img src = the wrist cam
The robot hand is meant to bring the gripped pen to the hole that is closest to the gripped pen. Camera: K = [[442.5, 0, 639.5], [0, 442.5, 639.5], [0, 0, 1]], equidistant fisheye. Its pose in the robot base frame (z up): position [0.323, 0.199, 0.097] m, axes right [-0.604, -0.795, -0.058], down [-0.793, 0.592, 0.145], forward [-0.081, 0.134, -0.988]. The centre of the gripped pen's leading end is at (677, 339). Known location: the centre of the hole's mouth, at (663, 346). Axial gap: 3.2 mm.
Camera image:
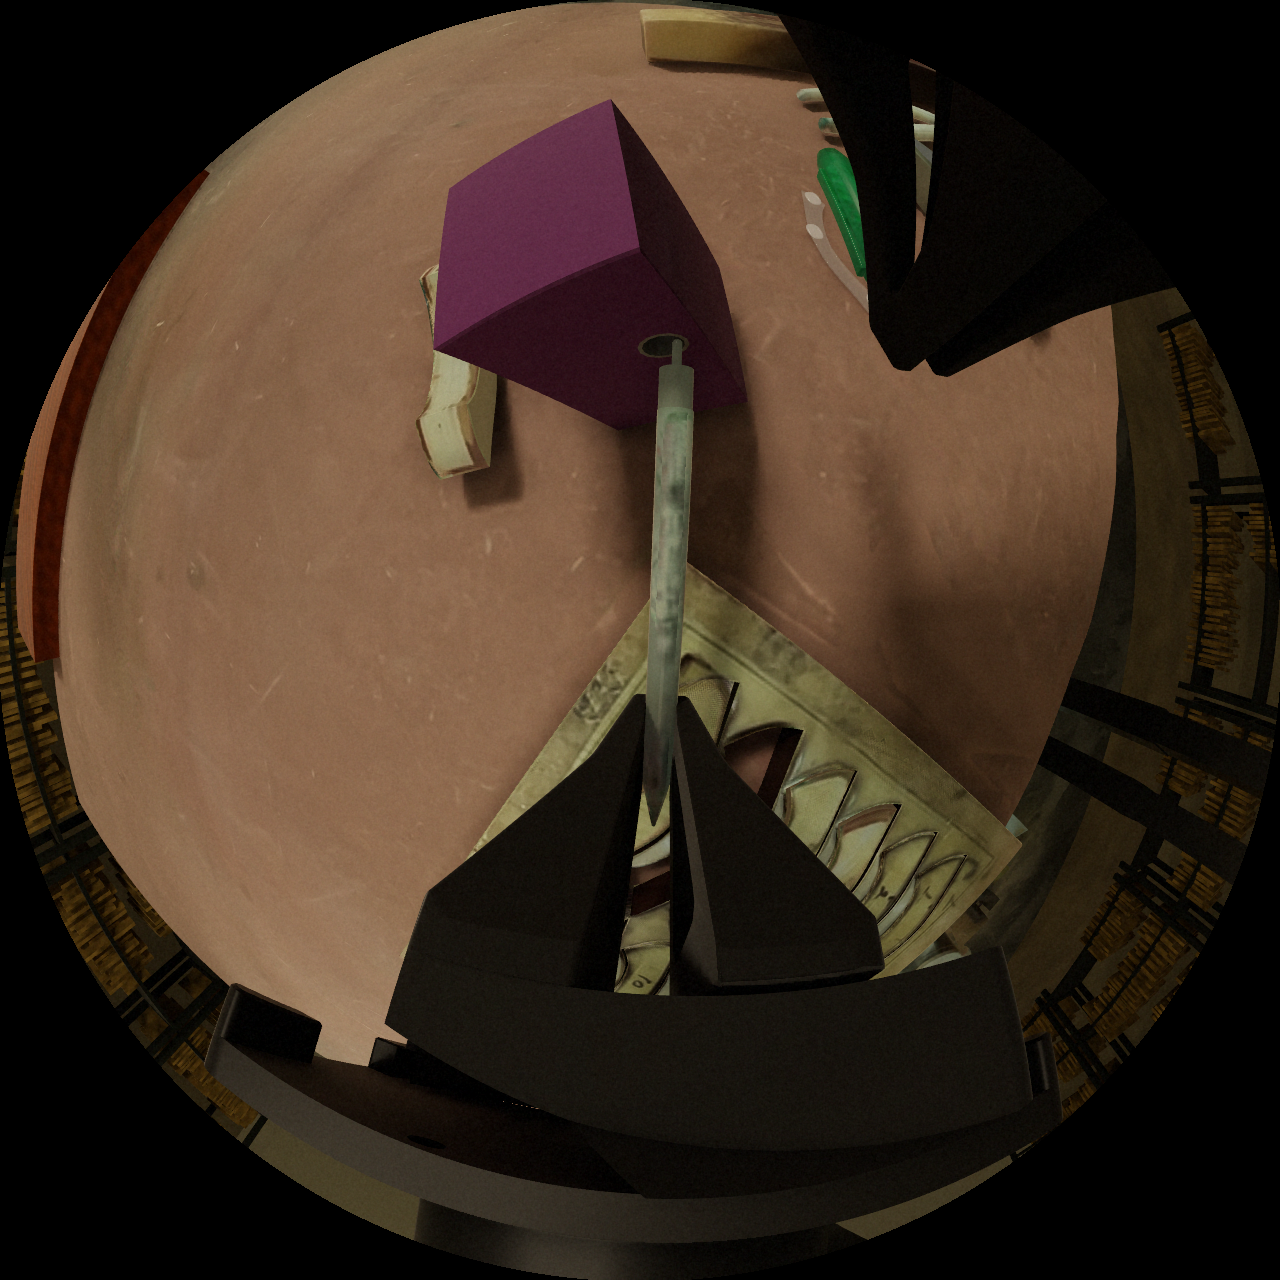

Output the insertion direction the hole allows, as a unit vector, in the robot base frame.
[0.86, -0.51, 0.00]

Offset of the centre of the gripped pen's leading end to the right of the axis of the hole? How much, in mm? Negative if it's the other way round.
3.3

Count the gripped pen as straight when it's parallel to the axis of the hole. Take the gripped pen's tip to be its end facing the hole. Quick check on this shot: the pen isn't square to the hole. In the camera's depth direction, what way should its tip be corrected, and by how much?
Away from the camera, 8°

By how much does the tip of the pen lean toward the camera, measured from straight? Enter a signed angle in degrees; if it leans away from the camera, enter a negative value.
8°

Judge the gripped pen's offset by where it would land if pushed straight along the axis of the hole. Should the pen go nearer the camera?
No

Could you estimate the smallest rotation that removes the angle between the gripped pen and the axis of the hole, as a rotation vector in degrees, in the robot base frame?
[5, 8, 9]

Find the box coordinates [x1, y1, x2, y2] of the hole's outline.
[641, 335, 684, 355]

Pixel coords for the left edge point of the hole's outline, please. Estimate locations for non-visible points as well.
(641, 349)

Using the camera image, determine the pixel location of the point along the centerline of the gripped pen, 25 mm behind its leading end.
(673, 449)

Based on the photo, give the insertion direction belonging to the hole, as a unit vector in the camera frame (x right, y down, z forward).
[-0.11, -0.98, -0.14]

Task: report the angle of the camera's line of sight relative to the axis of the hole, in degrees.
61

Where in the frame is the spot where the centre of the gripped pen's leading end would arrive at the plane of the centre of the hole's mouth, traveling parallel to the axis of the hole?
(675, 327)

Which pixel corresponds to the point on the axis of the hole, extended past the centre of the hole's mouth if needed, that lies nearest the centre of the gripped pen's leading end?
(665, 357)

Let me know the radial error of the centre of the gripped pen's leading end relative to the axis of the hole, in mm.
8.5
